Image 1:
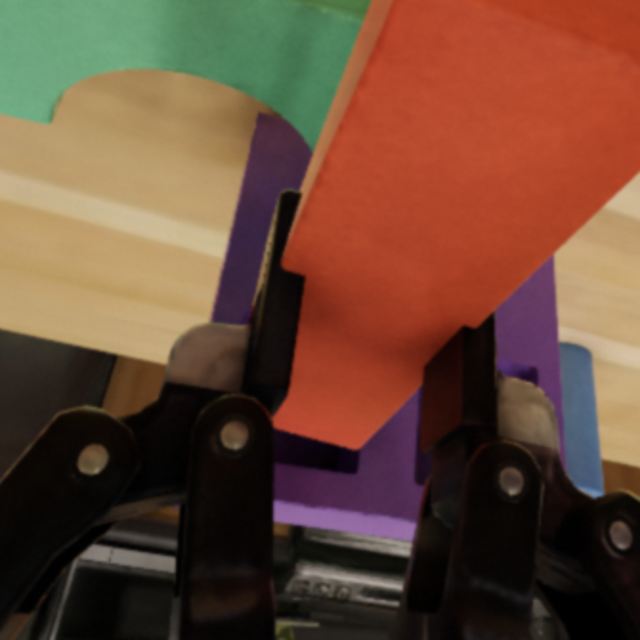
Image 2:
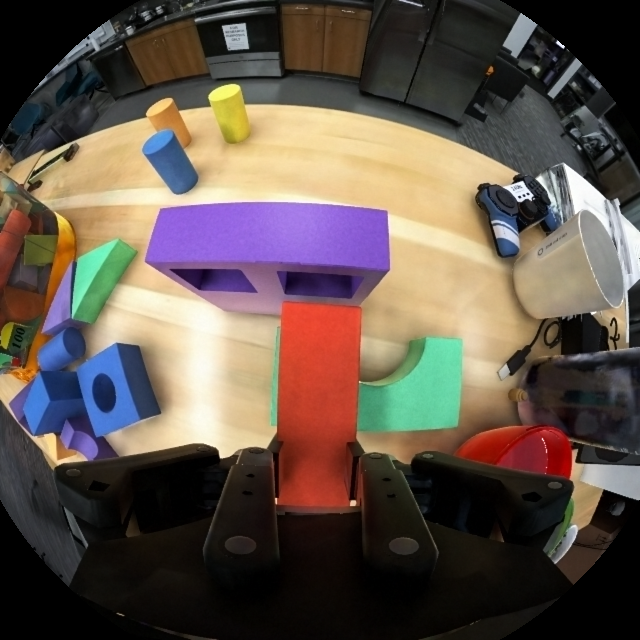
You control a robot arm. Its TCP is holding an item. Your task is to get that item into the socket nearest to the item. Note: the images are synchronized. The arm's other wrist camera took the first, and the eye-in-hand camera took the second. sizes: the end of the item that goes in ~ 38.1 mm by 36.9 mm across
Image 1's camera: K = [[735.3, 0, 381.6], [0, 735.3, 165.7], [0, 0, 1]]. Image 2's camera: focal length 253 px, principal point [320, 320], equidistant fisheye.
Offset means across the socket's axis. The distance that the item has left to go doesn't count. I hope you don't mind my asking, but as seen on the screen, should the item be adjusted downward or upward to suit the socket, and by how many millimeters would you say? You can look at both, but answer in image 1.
Downward, 3 mm

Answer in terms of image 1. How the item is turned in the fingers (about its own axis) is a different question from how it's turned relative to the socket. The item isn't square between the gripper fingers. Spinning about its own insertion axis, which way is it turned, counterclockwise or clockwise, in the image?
clockwise

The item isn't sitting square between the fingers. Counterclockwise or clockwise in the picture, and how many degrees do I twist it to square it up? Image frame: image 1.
Counterclockwise, 6°

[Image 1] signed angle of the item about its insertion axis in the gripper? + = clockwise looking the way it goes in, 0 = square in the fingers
+6°

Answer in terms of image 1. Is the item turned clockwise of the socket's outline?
Yes.
